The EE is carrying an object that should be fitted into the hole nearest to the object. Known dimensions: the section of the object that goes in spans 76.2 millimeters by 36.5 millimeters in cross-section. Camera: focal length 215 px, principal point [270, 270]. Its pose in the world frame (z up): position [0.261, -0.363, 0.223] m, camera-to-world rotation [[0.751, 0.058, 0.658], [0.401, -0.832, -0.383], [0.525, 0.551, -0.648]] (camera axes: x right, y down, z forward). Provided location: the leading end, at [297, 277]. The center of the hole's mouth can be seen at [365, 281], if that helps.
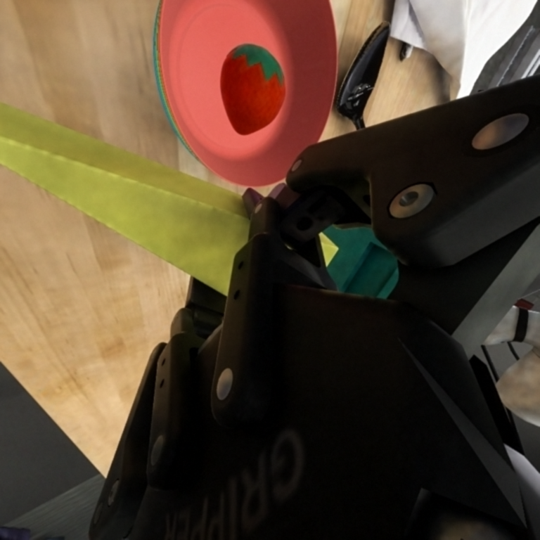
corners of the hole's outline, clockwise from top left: [370, 241], [403, 258], [359, 320], [334, 299]
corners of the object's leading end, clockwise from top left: [310, 221], [339, 248], [284, 330], [268, 297]
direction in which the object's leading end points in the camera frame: [0.85, 0.14, 0.51]
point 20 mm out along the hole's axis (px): [356, 280]
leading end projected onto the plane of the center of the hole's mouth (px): [364, 281]
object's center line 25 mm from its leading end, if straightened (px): [272, 276]
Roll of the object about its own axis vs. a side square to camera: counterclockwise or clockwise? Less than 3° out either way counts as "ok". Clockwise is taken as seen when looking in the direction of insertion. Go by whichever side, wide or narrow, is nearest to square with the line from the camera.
clockwise
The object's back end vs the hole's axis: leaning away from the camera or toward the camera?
away
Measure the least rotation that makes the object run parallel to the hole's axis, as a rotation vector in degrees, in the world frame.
[0, 11, -2]
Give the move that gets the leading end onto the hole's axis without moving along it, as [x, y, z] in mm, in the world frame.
[0.0, 0.1, 0.4]
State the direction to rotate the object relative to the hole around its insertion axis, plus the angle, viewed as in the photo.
counterclockwise, 7°
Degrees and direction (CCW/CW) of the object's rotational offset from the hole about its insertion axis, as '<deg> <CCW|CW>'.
7 CW
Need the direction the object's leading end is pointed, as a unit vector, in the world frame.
[0.98, 0.03, 0.19]
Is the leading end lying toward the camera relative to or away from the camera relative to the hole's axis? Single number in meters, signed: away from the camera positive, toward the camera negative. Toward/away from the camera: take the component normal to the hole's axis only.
0.000
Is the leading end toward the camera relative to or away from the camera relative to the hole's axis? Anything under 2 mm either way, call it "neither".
neither
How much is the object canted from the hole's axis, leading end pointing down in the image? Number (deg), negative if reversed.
+4
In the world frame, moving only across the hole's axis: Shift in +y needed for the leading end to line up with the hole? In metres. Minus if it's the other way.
0.000
